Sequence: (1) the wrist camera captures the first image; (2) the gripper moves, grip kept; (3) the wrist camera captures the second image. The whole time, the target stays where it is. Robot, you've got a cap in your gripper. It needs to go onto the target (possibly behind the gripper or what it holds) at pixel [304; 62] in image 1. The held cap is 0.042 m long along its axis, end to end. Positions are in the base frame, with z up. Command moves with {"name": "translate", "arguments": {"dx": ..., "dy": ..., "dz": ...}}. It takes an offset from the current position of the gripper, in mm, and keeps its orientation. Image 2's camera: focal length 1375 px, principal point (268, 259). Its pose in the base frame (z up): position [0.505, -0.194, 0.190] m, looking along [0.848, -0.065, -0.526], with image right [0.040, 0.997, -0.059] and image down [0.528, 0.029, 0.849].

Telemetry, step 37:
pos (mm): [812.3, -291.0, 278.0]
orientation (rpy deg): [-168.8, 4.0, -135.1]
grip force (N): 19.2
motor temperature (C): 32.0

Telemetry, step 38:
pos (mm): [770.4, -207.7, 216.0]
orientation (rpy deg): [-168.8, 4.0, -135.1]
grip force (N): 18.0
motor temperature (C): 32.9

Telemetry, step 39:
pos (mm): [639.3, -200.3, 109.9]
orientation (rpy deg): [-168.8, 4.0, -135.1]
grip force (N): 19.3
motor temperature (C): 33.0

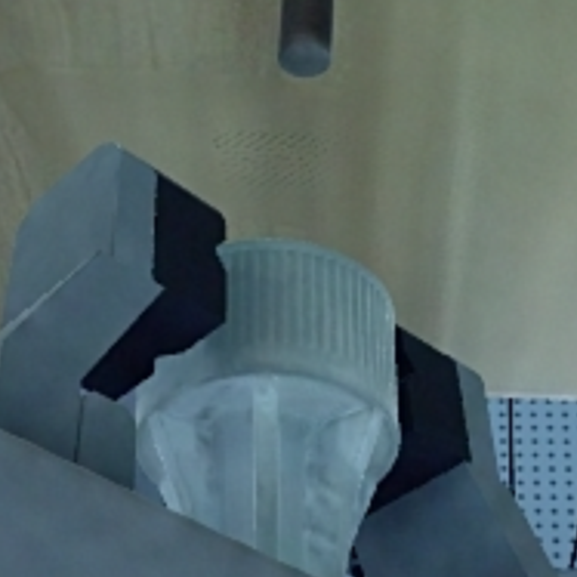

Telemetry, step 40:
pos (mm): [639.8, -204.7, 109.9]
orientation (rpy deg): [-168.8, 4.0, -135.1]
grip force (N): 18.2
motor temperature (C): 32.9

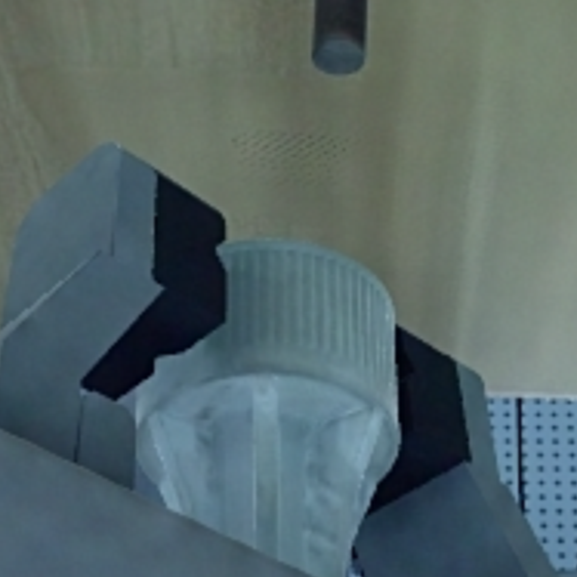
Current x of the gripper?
639.8
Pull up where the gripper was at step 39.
[639.3, -200.3, 109.9]
